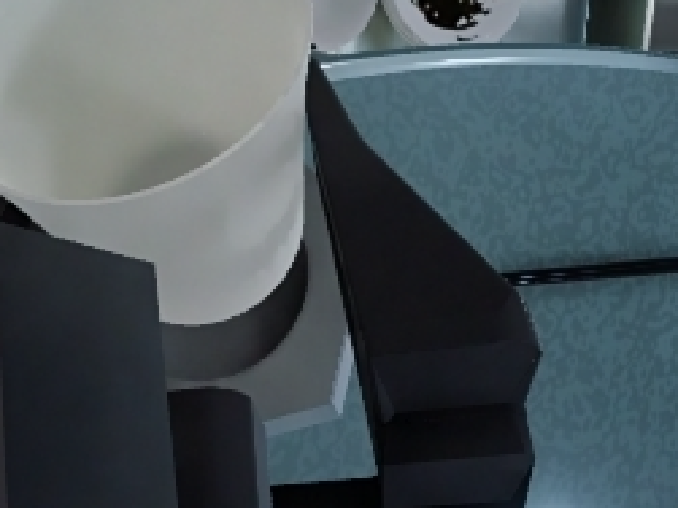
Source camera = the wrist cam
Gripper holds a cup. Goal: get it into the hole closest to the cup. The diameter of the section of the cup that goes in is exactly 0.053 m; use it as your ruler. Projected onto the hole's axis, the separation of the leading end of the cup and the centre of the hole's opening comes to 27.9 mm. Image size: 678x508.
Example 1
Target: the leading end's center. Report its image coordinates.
x=200, y=230
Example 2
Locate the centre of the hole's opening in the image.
x=201, y=270
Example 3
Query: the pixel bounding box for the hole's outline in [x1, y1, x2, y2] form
[99, 171, 308, 381]
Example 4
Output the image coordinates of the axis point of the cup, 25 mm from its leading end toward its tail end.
x=177, y=177
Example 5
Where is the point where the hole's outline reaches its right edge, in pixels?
x=308, y=264
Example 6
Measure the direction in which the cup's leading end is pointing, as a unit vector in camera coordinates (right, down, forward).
[0.21, 0.57, 0.80]
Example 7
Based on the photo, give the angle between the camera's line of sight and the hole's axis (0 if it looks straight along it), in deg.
19.3
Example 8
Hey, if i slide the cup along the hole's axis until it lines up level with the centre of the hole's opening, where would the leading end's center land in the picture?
x=222, y=261
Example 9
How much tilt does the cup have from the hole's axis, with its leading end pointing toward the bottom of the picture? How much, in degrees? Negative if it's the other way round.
10.2
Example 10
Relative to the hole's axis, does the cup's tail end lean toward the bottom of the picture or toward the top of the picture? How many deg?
10.2° up
